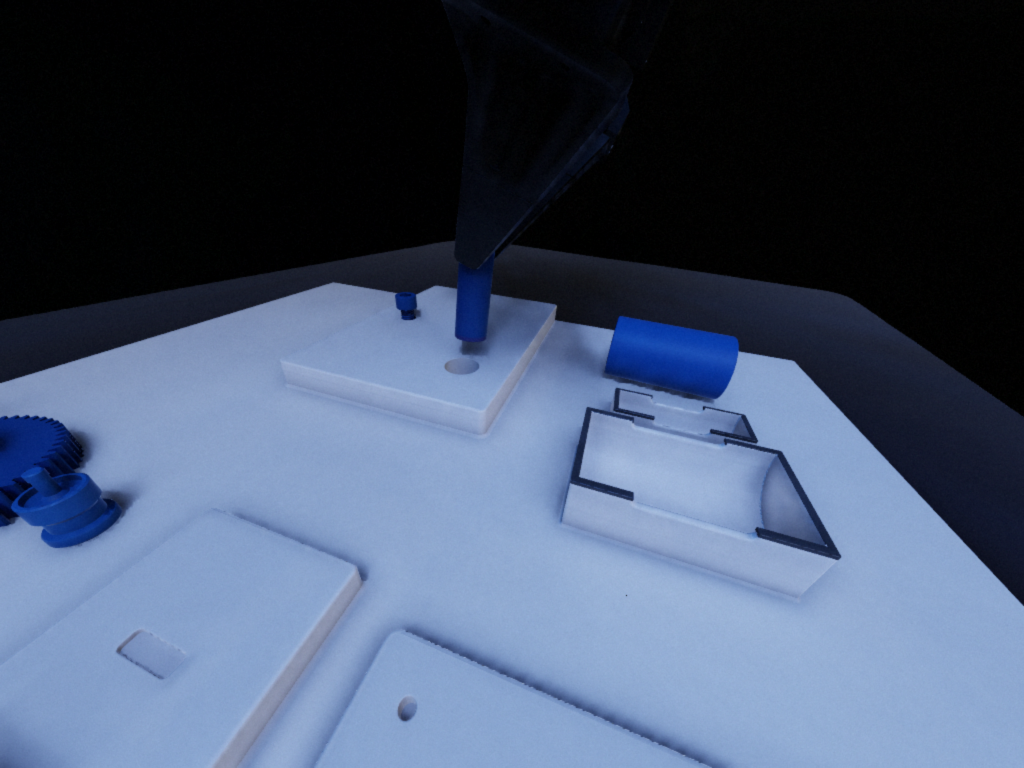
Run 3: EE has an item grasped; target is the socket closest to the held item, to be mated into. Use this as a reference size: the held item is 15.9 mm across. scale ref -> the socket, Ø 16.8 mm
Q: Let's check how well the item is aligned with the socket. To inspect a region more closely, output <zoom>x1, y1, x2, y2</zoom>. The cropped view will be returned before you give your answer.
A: <zoom>380, 240, 550, 410</zoom>
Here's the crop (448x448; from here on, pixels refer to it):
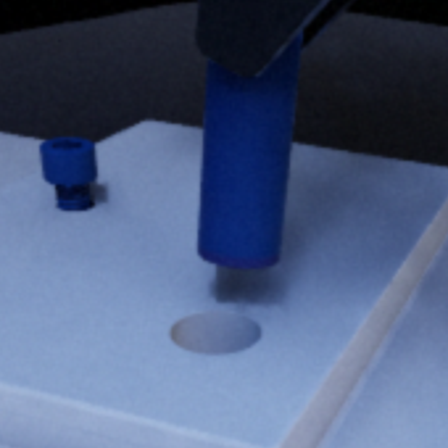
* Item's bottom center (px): (238, 256)
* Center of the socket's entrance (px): (216, 331)
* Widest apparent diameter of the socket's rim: 91 px
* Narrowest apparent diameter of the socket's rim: 44 px
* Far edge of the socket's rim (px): (216, 310)
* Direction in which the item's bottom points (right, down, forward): [-0.13, 0.90, 0.41]
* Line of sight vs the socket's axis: 61 degrees
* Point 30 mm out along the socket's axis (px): (212, 174)
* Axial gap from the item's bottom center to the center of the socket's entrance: 10.7 mm
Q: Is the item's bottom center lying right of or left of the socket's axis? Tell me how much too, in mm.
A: 4.5 mm right
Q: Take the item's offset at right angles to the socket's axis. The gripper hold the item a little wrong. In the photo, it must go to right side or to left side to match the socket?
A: Left side
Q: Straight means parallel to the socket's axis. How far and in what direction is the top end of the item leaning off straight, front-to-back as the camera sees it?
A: 7° away from the camera
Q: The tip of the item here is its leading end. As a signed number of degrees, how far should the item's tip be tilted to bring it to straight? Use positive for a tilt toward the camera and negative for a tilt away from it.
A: -7°
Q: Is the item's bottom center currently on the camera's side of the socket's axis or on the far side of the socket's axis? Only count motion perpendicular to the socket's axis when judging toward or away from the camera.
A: Far side
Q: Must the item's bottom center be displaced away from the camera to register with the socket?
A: No
